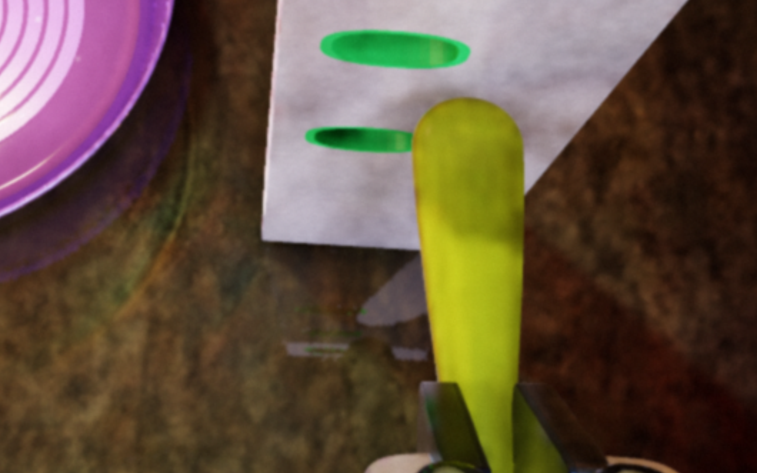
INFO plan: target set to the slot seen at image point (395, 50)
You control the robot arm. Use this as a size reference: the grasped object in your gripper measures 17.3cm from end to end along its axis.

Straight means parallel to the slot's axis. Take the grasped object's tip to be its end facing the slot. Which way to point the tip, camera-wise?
Away from the camera.
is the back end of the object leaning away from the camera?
yes
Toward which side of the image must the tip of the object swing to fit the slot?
Right
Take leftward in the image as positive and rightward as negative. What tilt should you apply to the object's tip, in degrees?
-2°
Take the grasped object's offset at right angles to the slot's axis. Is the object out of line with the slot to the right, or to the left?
right
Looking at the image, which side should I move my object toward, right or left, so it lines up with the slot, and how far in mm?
Left, 14.0 mm
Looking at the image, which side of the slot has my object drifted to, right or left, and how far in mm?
Right, 14.0 mm
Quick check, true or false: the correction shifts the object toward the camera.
True
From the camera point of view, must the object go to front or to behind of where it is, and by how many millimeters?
To front, 13.0 mm
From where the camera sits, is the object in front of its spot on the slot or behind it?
behind
